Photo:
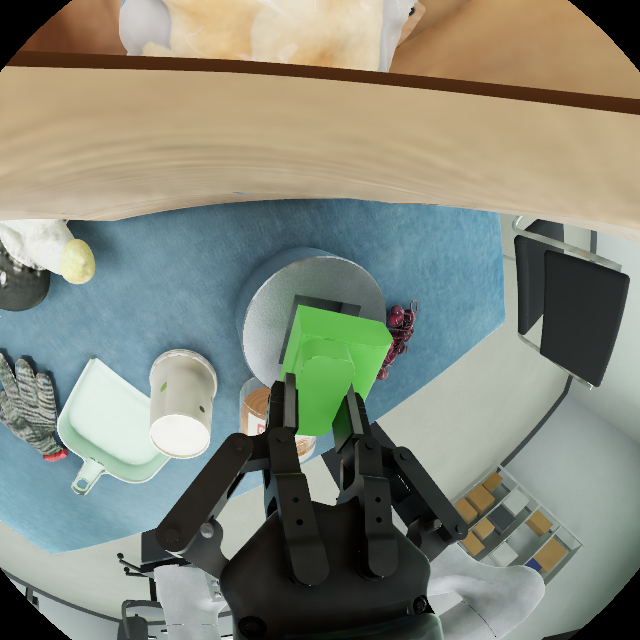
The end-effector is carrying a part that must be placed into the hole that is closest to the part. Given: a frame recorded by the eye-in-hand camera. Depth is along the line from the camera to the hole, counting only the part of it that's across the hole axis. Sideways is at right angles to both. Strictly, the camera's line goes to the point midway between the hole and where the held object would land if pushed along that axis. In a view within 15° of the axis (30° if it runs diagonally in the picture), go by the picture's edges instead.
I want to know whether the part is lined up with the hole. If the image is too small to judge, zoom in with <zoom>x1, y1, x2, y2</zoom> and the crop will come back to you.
<zoom>240, 250, 420, 430</zoom>
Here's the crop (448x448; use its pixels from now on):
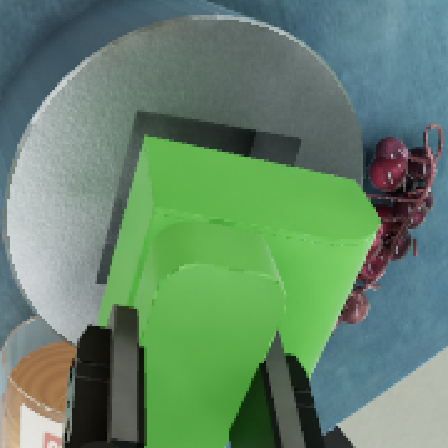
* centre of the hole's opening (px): (200, 210)
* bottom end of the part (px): (223, 252)
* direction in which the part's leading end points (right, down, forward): [-0.12, -0.44, 0.89]
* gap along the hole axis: 41 mm
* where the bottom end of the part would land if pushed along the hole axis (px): (176, 197)
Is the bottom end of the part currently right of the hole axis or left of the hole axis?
left
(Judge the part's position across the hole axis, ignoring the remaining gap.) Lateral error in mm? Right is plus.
-3 mm
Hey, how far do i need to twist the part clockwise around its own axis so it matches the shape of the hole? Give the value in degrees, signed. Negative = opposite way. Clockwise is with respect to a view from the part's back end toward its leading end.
1
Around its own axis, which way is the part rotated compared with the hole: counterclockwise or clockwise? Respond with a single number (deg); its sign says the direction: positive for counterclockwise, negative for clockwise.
1
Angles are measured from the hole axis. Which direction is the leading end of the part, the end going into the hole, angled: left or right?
right
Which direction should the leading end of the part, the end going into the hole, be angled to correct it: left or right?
left
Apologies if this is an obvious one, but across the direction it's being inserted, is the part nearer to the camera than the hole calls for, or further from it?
nearer
